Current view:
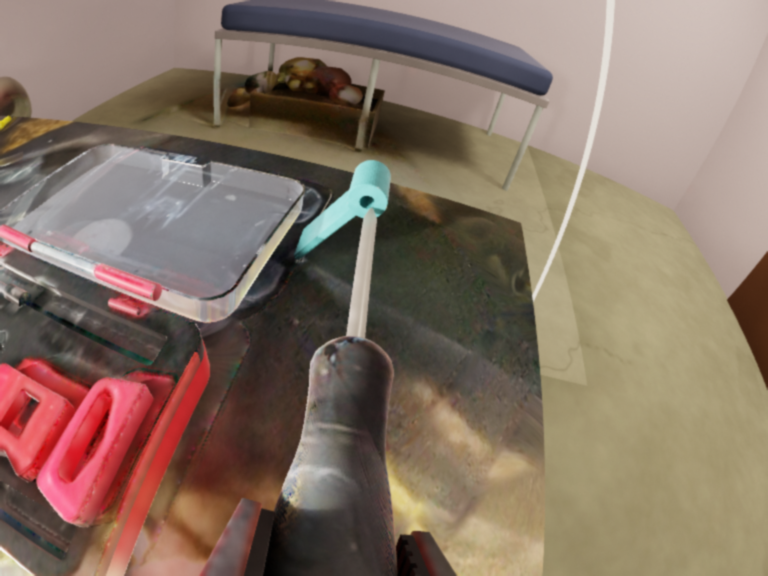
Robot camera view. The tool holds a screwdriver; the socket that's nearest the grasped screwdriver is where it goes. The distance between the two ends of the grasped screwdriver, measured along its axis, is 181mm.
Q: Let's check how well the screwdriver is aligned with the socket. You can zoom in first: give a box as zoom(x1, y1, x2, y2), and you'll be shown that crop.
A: zoom(310, 170, 410, 270)
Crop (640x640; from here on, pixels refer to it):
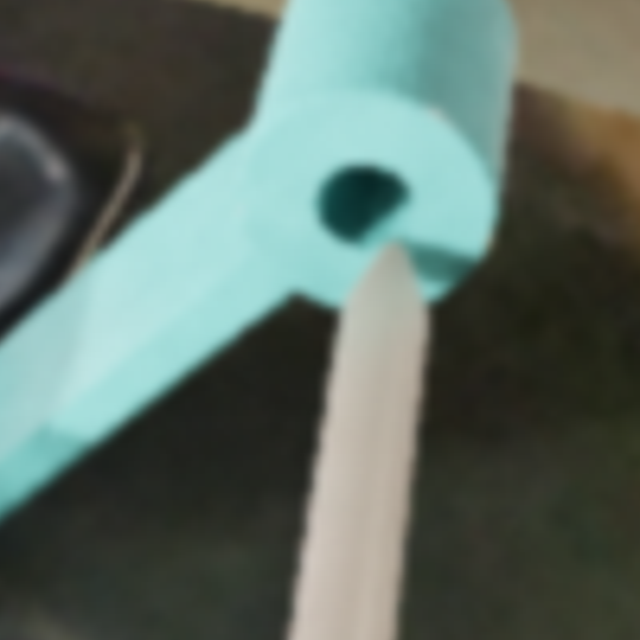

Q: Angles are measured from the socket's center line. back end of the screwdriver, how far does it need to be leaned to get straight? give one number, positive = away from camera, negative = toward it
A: +1.8°

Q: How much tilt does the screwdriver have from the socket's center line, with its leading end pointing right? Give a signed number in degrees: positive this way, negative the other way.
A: -0.7

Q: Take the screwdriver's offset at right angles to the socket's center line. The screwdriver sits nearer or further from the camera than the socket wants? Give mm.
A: Further, 2.6 mm.

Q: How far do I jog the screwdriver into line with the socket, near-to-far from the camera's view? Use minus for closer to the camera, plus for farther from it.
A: -2.6 mm
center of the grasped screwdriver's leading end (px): [394, 250]
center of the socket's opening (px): [365, 206]
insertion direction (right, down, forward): [0.07, -0.71, 0.70]
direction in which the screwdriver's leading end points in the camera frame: [0.06, -0.69, 0.73]
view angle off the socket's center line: 33.0°
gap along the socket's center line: 0.7 mm
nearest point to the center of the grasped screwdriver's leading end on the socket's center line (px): [364, 211]
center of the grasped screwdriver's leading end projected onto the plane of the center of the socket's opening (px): [395, 245]
